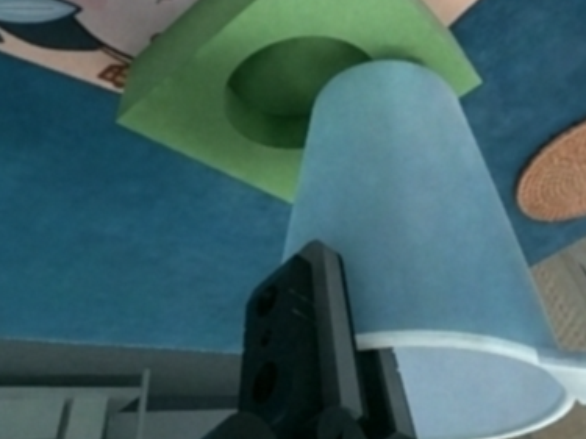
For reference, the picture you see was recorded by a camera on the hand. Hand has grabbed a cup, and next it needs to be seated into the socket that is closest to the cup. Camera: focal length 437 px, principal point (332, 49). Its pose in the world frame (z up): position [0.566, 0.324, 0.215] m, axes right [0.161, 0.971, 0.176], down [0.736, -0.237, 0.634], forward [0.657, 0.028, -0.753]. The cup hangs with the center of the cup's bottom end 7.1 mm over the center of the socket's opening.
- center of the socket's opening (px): (304, 98)
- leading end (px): (384, 112)
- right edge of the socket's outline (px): (381, 78)
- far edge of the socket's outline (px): (321, 145)
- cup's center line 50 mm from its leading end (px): (394, 215)
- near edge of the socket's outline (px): (283, 39)
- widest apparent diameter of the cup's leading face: 140 px
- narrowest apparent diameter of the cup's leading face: 100 px
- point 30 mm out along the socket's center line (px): (314, 156)
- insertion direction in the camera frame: [-0.18, -0.63, 0.75]
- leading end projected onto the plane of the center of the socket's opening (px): (380, 101)

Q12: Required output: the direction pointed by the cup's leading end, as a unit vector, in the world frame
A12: [0.10, 0.19, -0.98]

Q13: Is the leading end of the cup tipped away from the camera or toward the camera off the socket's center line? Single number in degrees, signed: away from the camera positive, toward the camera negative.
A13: 6

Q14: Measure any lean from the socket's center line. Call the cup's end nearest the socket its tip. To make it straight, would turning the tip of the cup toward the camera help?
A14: Yes

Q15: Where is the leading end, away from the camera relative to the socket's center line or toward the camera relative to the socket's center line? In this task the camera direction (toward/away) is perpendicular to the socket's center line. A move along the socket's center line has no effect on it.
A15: away

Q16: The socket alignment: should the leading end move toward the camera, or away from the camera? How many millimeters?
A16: toward, 14.3 mm

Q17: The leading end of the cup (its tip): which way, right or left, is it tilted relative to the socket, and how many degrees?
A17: Right, 11°

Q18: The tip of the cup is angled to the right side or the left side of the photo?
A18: It is angled to the right side.

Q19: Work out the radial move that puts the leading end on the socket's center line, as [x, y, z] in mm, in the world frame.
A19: [-13.3, -32.2, 0.0]

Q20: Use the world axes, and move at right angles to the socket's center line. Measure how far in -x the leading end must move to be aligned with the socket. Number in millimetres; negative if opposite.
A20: 13.3

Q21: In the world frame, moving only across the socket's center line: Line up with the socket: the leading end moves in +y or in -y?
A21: -y

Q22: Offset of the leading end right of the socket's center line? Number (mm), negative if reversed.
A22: 31.7
